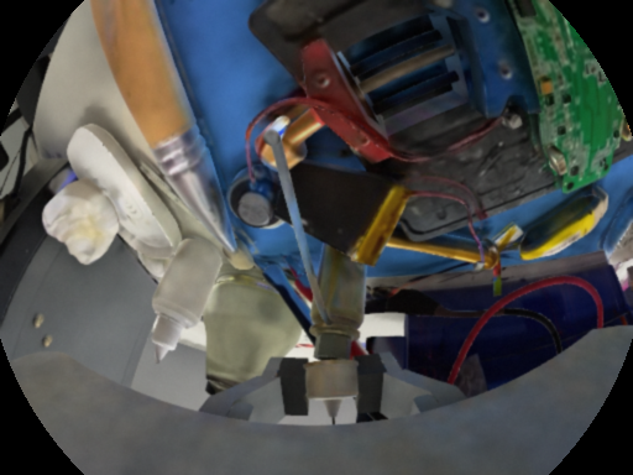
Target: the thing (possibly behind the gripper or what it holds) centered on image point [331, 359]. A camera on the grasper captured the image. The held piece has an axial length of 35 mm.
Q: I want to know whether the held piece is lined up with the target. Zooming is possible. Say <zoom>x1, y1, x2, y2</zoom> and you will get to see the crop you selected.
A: <zoom>260, 310, 390, 440</zoom>
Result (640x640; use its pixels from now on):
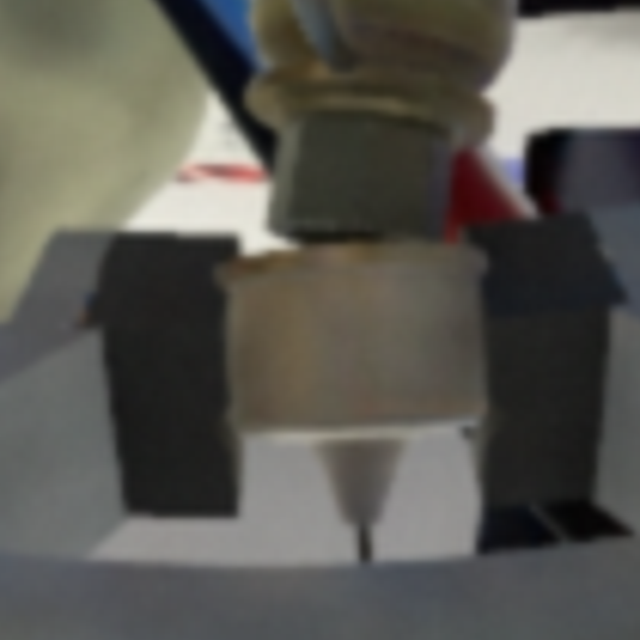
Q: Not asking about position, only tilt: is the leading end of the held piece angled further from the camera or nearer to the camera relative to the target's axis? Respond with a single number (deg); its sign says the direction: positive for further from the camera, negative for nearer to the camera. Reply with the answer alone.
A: 1.3
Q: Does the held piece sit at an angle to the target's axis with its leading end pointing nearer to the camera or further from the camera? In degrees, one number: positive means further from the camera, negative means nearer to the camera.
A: 1.3
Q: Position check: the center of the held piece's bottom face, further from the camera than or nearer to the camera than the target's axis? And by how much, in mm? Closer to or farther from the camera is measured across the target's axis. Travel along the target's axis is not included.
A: Unclear from this view: somewhere between 12.0 mm nearer and 1.0 mm nearer. I'd look again from closer, or from another side.
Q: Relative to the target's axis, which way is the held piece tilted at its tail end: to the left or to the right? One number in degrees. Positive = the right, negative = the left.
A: 10.1
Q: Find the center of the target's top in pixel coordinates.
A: (353, 241)
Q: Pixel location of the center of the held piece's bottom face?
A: (351, 268)
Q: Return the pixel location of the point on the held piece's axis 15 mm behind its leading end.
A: (359, 467)
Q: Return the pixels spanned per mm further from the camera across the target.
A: 2.2
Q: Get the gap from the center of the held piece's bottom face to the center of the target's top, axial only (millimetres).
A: 2.8
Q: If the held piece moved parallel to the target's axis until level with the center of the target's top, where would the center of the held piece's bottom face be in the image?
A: (356, 232)
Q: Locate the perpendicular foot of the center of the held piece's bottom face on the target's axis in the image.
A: (348, 276)
